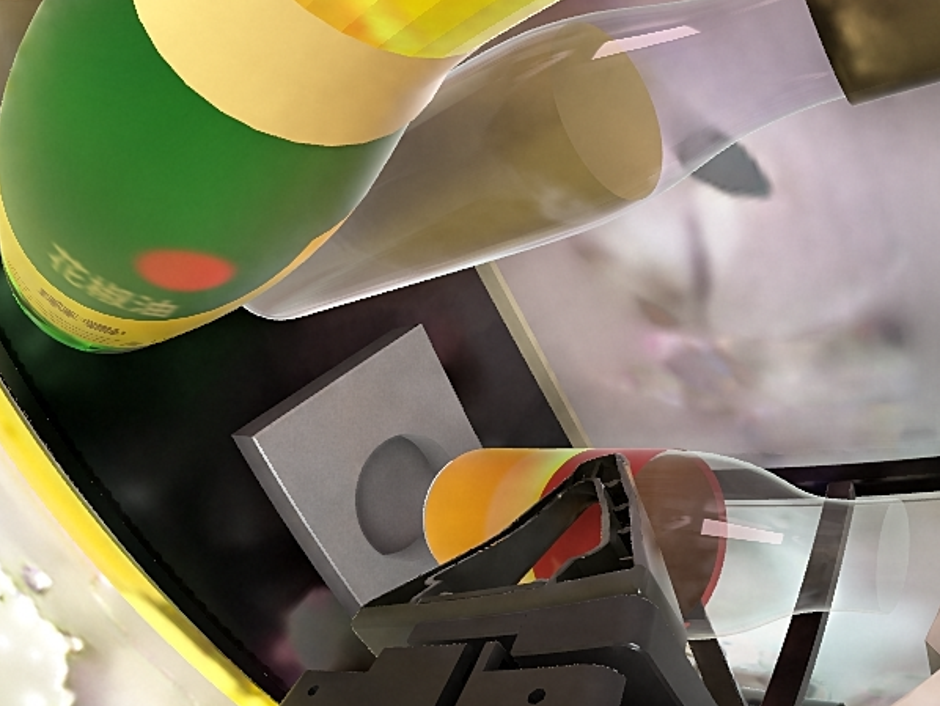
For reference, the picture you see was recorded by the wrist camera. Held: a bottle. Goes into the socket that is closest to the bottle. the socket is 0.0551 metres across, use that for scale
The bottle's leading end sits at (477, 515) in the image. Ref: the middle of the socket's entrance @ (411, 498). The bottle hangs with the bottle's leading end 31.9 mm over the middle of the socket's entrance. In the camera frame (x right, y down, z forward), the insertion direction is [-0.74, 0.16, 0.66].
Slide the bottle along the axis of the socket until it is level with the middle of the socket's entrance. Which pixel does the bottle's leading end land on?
(426, 507)
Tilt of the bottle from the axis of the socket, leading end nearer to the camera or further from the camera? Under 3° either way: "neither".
Further
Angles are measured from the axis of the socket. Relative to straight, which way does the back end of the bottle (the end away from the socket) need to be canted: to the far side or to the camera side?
Far side
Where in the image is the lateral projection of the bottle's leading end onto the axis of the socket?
(461, 504)
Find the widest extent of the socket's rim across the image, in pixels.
128
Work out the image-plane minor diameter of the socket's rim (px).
104
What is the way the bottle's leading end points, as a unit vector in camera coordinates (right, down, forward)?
[-0.63, 0.18, 0.75]
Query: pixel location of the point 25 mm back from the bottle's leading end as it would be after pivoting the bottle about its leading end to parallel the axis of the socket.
(524, 521)
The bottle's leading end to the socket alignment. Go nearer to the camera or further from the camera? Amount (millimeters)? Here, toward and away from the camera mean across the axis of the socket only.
8.9 mm nearer
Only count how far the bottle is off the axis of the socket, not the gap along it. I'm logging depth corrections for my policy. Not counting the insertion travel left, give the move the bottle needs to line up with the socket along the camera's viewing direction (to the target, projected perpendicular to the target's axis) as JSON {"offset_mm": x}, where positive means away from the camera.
{"offset_mm": -8.9}
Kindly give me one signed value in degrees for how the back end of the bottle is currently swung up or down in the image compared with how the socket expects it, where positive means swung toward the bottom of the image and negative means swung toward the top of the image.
+2°
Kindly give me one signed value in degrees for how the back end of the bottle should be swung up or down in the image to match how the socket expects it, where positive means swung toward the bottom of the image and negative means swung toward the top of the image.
-2°
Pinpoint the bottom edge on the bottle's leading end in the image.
(468, 577)
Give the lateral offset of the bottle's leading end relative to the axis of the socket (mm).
9.5
